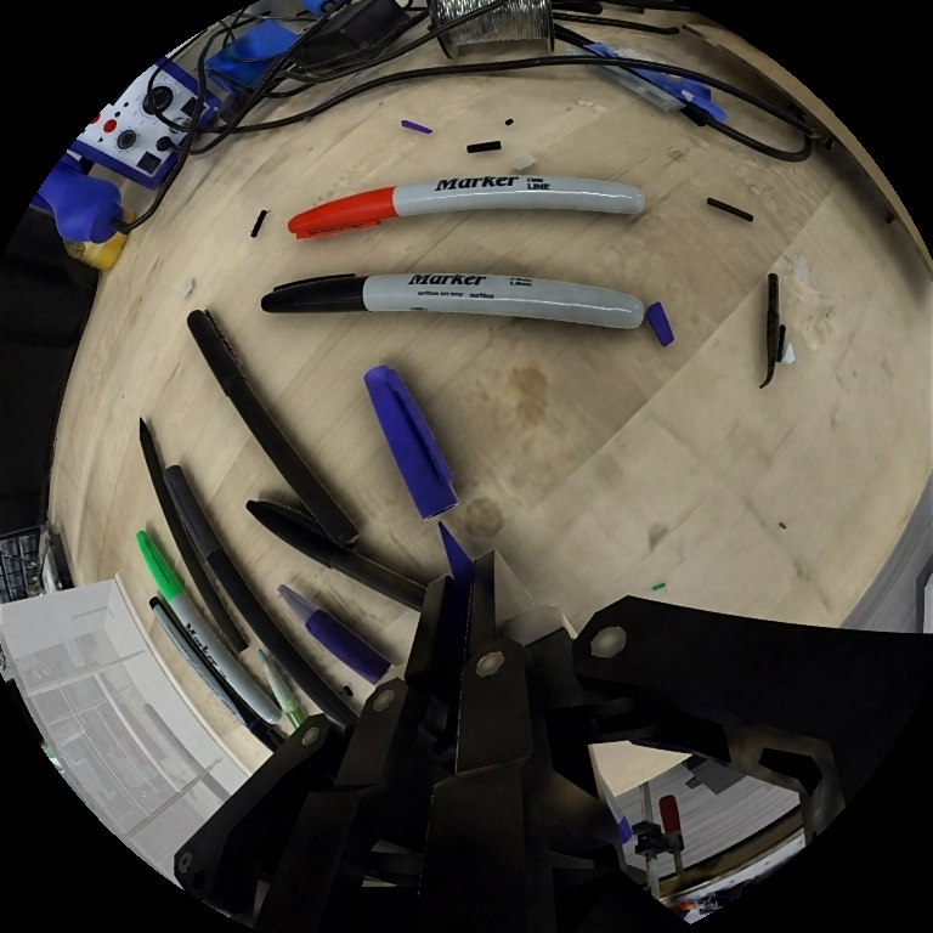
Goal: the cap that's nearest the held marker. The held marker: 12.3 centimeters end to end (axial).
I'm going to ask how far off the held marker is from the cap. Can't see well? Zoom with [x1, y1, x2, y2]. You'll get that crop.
[370, 480, 500, 610]
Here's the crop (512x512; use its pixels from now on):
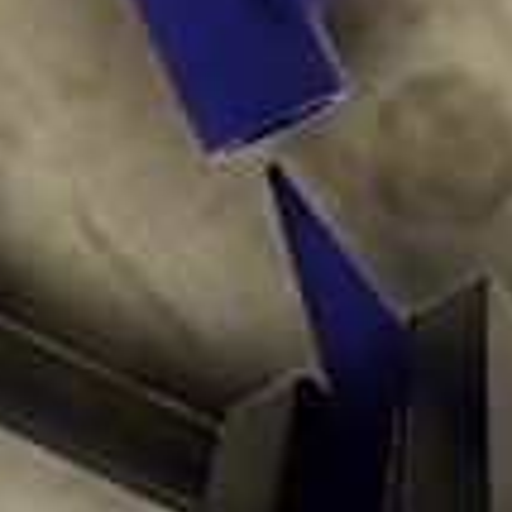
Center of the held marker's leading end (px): (270, 165)
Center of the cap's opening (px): (278, 125)
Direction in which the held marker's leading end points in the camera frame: [-0.46, -0.82, 0.35]
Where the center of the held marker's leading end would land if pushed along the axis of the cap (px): (257, 137)
